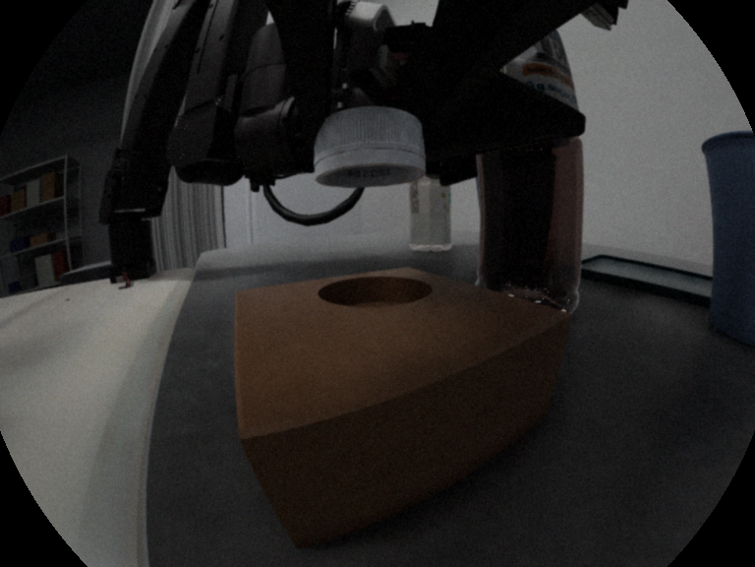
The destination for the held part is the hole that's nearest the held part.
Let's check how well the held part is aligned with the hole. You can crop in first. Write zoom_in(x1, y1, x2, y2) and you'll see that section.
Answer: zoom_in(230, 70, 530, 370)
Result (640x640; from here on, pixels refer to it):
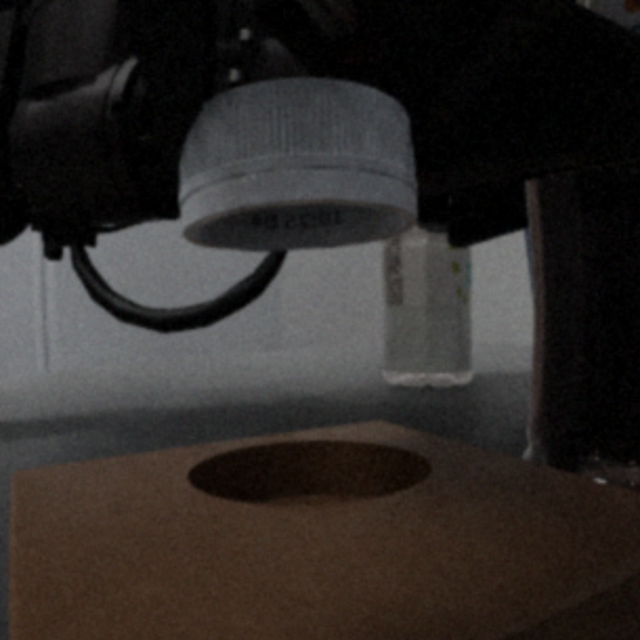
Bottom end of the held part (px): x=300, y=230
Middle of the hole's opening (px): x=309, y=466
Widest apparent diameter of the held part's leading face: 236 px
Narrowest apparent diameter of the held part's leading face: 49 px
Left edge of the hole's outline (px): x=189, y=470
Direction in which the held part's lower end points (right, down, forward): [0.06, 0.98, 0.17]
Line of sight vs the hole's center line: 75°
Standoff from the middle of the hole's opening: 31 mm
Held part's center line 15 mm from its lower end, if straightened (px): x=296, y=120
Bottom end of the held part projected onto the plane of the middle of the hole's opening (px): x=308, y=467

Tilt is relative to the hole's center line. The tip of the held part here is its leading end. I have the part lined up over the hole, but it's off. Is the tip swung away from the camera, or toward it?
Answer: Toward the camera.

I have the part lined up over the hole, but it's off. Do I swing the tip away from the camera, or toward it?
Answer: Away from the camera.

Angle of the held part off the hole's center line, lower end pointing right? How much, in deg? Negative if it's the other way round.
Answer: 1
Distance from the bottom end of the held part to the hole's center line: 0 mm
